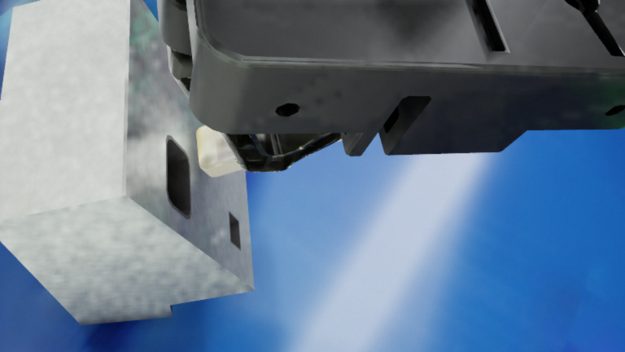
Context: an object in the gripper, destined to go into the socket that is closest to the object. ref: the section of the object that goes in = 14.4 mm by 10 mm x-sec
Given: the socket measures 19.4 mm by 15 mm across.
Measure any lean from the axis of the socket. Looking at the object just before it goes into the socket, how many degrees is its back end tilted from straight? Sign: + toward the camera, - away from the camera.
+2°
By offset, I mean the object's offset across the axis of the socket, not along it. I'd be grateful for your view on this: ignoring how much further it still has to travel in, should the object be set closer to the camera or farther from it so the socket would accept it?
closer
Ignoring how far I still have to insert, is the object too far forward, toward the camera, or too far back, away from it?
It's too far back.
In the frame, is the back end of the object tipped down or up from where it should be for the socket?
up
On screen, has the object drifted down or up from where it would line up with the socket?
Up
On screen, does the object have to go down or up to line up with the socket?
Down
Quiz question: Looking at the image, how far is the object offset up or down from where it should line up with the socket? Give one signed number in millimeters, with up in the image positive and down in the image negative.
+5.2 mm
